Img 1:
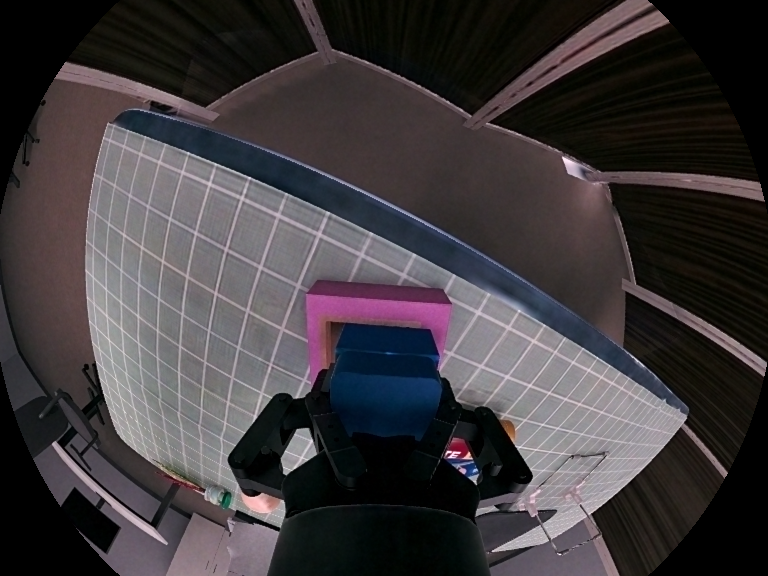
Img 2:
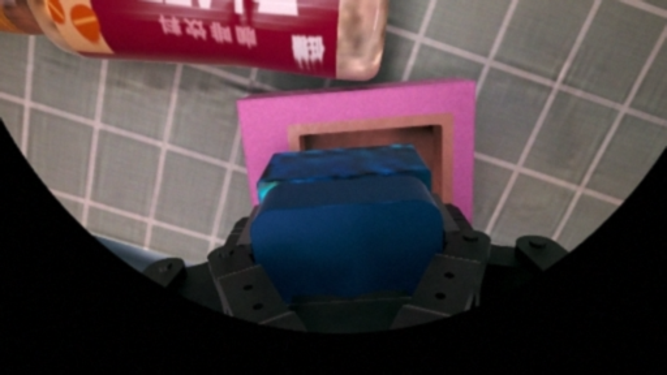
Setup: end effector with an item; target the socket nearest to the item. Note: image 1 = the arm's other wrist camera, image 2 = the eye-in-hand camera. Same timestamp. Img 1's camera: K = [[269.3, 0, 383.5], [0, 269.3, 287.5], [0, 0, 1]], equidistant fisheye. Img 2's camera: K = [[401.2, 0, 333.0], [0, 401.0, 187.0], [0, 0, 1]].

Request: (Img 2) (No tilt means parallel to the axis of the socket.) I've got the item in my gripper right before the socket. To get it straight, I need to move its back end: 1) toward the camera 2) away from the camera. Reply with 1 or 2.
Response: 1
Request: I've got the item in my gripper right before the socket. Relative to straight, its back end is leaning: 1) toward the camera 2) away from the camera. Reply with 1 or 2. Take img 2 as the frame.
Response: 2
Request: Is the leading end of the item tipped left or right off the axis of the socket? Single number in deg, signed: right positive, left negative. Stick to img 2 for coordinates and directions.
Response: -1
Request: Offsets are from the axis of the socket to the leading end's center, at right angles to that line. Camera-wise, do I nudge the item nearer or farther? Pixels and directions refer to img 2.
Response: nearer
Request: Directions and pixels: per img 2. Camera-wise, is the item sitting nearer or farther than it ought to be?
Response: farther
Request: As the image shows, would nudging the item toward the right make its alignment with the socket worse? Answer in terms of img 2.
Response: No
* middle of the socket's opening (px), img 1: (367, 361)
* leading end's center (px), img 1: (384, 362)
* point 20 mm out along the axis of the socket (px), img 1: (365, 376)
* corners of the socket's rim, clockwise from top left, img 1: (325, 320), (413, 327), (403, 394), (327, 388)
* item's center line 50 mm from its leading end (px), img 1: (383, 405)
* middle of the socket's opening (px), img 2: (373, 197)
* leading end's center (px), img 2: (346, 212)
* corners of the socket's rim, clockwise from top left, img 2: (298, 135), (442, 124), (442, 254), (312, 262)
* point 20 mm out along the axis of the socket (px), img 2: (376, 212)
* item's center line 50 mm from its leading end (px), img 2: (349, 270)
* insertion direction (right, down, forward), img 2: [0.03, -0.31, 0.95]
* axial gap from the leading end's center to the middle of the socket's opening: 7 mm
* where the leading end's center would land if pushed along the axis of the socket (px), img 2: (346, 207)
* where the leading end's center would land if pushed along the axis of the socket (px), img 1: (384, 358)
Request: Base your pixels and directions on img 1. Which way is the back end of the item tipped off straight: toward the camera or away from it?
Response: The back end is tipped toward the camera.
